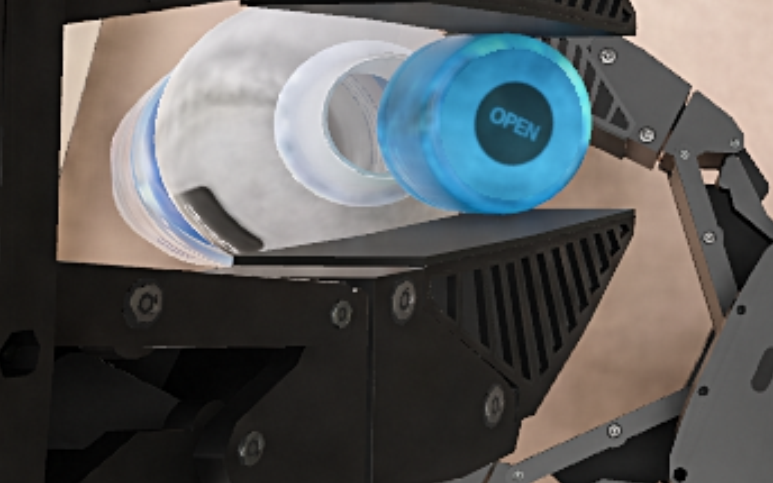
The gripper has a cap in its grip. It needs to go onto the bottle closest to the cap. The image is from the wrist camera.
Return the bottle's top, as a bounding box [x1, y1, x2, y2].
[316, 52, 458, 183]

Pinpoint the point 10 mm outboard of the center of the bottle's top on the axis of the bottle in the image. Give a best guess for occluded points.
x=404, y=113

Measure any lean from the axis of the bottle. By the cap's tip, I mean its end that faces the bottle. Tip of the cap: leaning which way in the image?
Left

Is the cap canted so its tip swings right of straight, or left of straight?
Left

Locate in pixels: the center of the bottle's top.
x=389, y=117

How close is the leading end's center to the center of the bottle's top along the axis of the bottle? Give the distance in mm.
Unclear when looking along the axis: about 7 to 33 mm. A side view would settle it.

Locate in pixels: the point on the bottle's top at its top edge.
x=394, y=51

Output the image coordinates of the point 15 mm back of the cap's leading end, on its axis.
x=508, y=123

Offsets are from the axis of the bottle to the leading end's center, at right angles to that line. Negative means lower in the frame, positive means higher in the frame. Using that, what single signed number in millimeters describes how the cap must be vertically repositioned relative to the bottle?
+2.6 mm

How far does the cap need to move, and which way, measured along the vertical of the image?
2.6 mm toward the top

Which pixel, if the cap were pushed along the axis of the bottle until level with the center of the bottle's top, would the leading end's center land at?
x=423, y=132

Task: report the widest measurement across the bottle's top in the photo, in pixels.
142 px

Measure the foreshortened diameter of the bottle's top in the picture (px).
130 px

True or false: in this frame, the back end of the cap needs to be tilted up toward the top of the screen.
True

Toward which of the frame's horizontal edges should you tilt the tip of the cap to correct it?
Toward the bottom edge

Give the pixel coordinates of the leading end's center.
x=465, y=123
